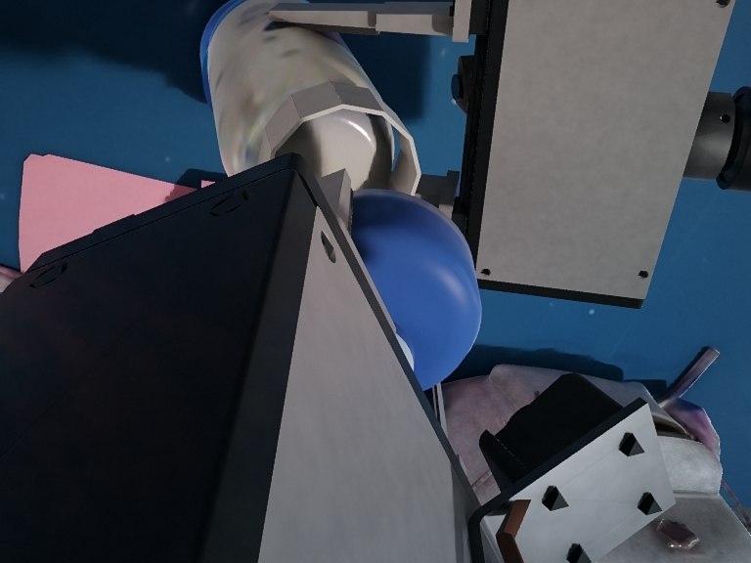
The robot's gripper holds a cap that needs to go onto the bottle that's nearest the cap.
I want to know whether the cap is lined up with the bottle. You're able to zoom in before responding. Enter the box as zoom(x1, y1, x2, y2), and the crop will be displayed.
zoom(120, 0, 570, 450)
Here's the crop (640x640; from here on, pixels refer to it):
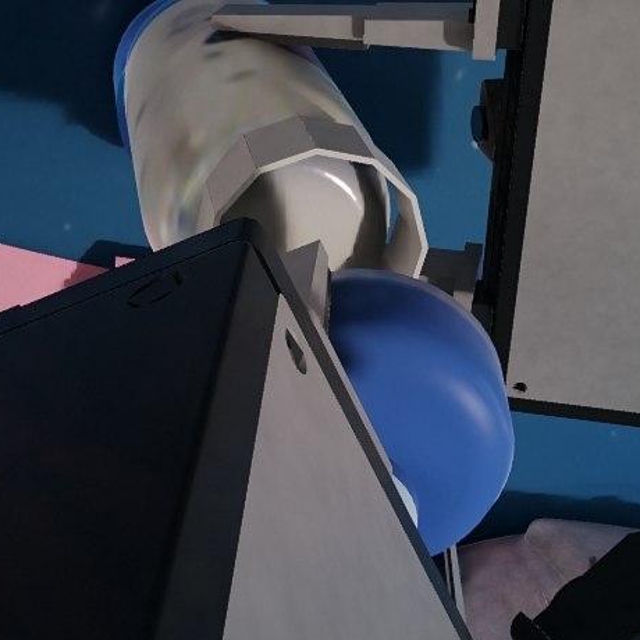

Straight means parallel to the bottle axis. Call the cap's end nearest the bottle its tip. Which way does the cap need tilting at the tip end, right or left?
Left

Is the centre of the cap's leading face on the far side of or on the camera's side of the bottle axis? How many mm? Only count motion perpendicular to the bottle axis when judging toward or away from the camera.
12.8 mm to the far side

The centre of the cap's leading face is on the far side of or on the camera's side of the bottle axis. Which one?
Far side

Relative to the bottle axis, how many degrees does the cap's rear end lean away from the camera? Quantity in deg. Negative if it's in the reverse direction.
-6

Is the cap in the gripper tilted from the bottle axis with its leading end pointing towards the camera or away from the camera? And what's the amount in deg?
6 degrees away
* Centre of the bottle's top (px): (318, 258)
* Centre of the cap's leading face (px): (362, 393)
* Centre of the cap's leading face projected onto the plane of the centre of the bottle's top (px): (326, 305)
